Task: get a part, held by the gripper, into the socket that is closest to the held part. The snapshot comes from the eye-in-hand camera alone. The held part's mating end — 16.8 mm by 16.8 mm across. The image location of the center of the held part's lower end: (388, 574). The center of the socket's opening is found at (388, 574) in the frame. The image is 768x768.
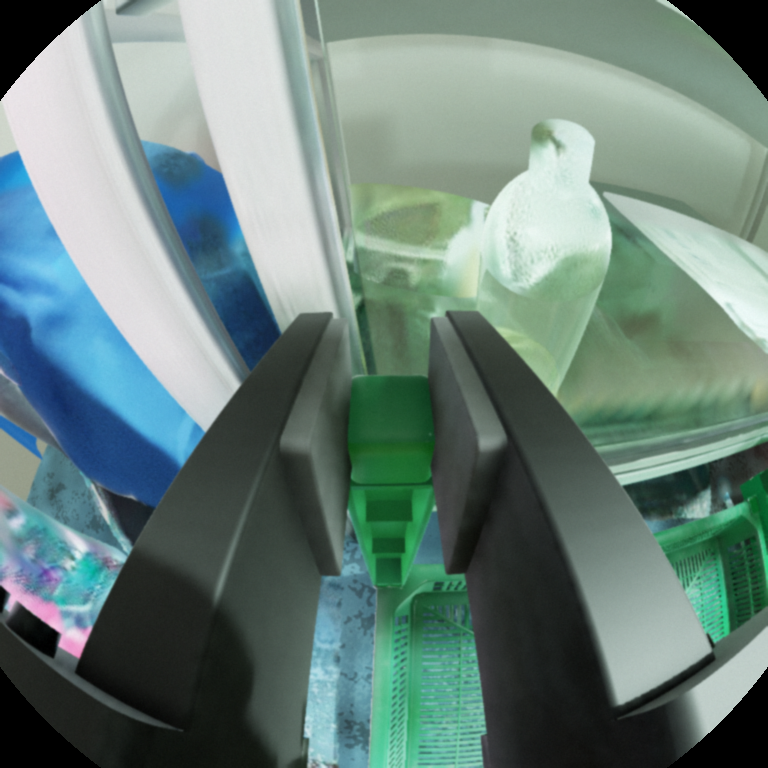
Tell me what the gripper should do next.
Tilt the part's tail end 5 degrees to the left and 4 degrees toward the bottom of the picture, pivoting on its leading end. Twist it 3 degrees clockwise, as seen from its tail end. Then guide it straight in.
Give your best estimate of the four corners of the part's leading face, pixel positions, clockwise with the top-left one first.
(376, 563), (399, 563), (400, 585), (376, 585)
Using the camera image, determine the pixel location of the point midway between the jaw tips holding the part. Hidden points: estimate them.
(389, 378)
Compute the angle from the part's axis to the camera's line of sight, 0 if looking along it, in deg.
9 degrees
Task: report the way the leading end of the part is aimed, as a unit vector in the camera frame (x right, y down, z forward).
[0.01, 0.67, 0.74]
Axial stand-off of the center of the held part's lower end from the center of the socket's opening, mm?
Unclear from nearly end-on: roughly 0 to 6 mm. A look from the side would settle it.
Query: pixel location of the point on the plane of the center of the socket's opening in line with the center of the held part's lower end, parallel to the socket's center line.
(388, 574)
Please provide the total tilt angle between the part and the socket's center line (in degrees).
6 degrees
